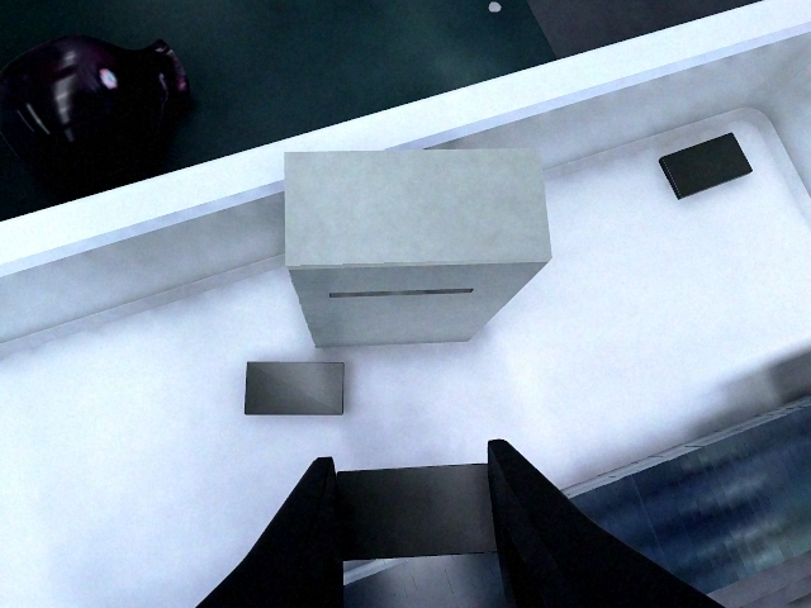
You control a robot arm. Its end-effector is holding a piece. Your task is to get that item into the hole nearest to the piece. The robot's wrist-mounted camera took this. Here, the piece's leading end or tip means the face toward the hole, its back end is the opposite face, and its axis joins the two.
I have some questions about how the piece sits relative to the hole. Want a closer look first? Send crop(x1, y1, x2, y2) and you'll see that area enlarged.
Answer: crop(220, 218, 610, 608)
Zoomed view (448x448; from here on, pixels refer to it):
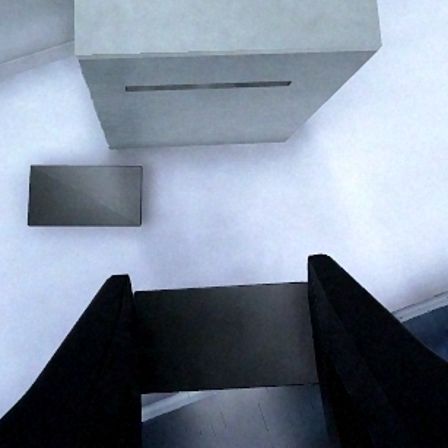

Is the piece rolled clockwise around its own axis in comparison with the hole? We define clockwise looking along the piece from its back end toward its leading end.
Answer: No

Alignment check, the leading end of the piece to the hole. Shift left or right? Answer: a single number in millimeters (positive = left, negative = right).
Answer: 0.4

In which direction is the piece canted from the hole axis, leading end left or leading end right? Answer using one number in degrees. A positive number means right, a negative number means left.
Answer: 0.0

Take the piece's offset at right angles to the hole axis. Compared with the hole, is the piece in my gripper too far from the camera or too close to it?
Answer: It's too close to the camera.

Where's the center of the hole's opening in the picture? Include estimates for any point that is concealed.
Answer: (208, 86)

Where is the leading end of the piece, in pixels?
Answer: (222, 286)

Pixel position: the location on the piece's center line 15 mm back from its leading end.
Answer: (228, 386)

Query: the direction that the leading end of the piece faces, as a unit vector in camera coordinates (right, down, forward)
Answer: [-0.06, -0.97, 0.24]

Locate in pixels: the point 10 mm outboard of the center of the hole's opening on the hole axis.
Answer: (211, 142)

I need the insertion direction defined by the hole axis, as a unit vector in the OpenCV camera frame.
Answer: [-0.05, -0.97, 0.22]

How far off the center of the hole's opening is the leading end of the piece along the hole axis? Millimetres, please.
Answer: 34.2 mm

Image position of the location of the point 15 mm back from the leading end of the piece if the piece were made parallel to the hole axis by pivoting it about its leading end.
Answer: (228, 386)

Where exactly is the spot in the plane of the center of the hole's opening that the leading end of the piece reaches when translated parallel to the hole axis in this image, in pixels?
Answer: (210, 77)

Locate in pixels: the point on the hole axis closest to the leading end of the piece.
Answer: (219, 285)
